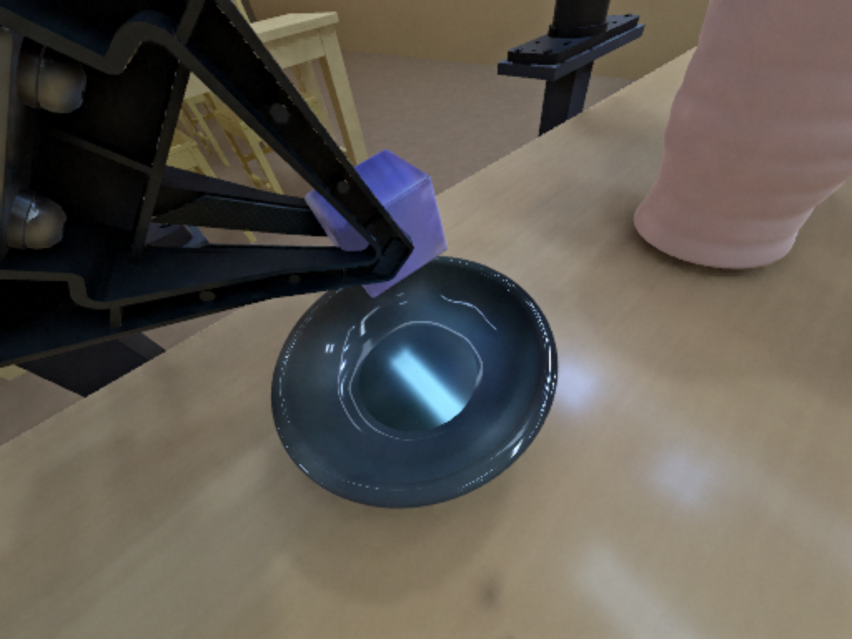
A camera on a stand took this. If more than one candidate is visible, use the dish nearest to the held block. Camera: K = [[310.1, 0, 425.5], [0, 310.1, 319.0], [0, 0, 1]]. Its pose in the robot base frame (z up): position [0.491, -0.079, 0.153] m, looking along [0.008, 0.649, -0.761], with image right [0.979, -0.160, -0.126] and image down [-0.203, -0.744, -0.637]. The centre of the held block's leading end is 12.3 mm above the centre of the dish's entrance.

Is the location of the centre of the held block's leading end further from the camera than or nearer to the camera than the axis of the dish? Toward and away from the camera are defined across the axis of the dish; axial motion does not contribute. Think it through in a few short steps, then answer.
Bottom at (393, 255), dish at (407, 344)
Gap along the axis ≈ 12.3 mm
Pushed straight in, it lands at (400, 280)
Its miss has a component of 63.0 px further from the camera
Scale that way ≈ 2.02 px/mm
Offset = 63.0 / 2.02 = 31.2 mm
=> Further
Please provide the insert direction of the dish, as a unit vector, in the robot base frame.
[0.00, 0.00, -1.00]
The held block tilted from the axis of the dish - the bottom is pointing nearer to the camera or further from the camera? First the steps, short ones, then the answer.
Bottom at (393, 255)
10 mm back along its center line: (384, 234)
If it were straight, that would be at (387, 232)
The difference has a component of 0.9 px nearer to the camera
At about 1.67 px/mm, that's 0.9 / 1.67 = 0.5 mm
Its tail end leans asin(0.5 / 10) = 3° that way, so its bottom points further from the camera
=> Further
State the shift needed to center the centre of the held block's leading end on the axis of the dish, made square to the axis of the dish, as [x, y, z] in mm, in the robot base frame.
[-0.8, -31.4, 0.0]
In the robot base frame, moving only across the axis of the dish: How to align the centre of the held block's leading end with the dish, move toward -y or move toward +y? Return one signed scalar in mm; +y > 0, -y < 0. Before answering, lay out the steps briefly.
Move to the right ≈ -3.3 mm, along [1.00, 0.08, 0.00]
Move further from the camera ≈ -31.2 mm, along [-0.08, 1.00, 0.00]
y: -3.3 × 0.08 + -31.2 × 1.0 = -31.5 mm
=> -31.5
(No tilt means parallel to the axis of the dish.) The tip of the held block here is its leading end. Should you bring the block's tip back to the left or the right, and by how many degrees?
The left, 7°
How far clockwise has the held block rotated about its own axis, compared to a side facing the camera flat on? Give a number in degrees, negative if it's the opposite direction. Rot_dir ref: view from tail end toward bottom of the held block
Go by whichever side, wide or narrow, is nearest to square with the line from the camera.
-14
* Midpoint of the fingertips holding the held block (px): (379, 231)
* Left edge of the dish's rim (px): (283, 378)
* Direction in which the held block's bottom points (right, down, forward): [0.24, 0.56, 0.80]
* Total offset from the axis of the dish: 31.4 mm
